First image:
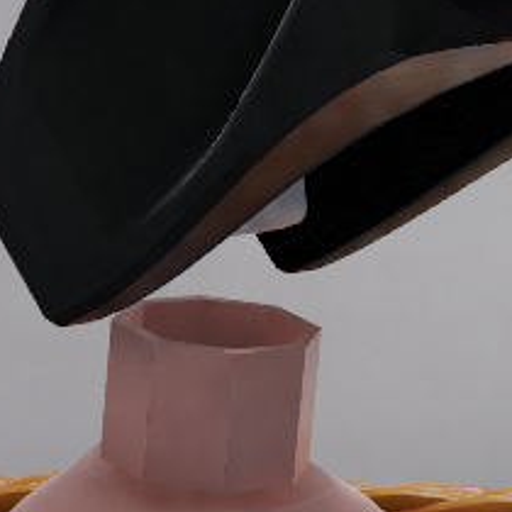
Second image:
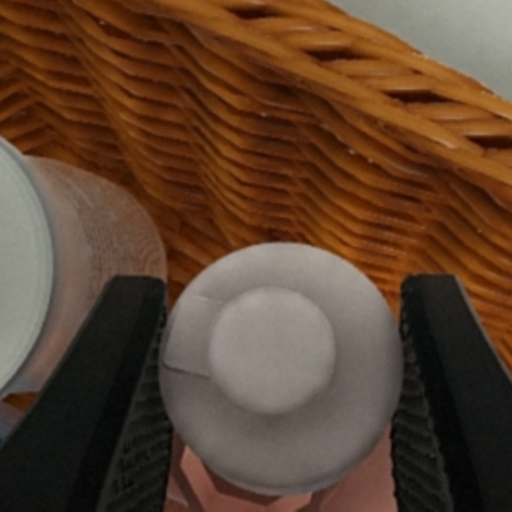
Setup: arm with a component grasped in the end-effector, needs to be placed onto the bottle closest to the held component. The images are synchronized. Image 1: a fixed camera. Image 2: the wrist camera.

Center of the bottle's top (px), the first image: (218, 323)
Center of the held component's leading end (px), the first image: (178, 235)
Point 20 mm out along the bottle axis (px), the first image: (236, 118)
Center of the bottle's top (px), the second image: (252, 457)
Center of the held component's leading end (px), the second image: (283, 381)
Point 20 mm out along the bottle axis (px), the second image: (240, 490)
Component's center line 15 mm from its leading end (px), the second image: (280, 357)
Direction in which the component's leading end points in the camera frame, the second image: [0.02, 0.34, 0.94]
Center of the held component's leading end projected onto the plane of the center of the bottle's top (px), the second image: (285, 377)
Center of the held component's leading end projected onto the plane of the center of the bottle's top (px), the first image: (173, 294)

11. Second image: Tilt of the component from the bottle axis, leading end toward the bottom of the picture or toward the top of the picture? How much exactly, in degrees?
Down, 14.6°

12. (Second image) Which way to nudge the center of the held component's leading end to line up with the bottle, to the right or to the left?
Left

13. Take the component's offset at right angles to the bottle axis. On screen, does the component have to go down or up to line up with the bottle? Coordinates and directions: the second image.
Down

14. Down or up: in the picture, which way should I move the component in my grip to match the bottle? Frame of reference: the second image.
down

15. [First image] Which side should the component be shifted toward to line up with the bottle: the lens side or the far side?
the lens side

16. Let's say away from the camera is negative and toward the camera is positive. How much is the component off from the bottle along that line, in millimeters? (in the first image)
-9.2 mm
